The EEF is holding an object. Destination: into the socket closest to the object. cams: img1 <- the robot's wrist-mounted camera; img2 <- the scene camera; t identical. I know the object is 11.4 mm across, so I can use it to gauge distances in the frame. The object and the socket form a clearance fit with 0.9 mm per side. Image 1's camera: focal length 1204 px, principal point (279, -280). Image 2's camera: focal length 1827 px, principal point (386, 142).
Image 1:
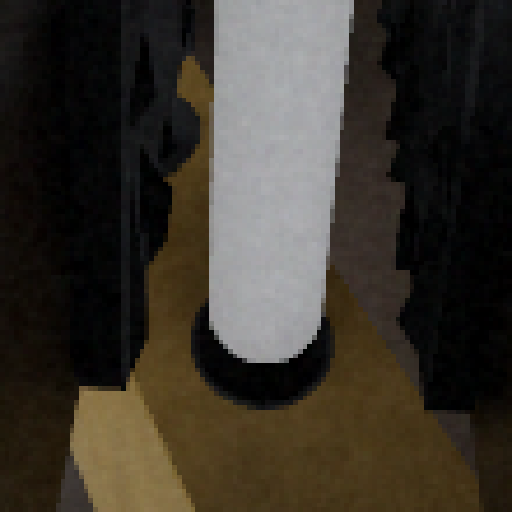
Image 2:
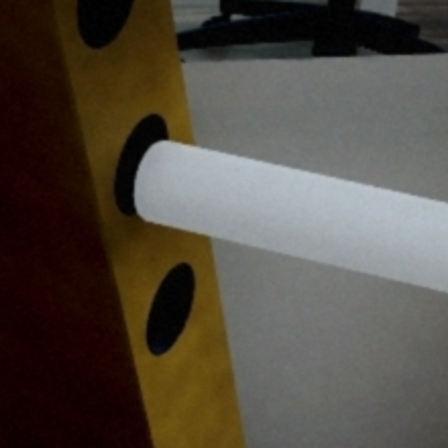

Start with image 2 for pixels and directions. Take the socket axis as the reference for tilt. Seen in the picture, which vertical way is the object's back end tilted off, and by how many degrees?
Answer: Up, 3.6°

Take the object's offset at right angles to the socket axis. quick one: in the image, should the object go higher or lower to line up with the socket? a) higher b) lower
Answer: a
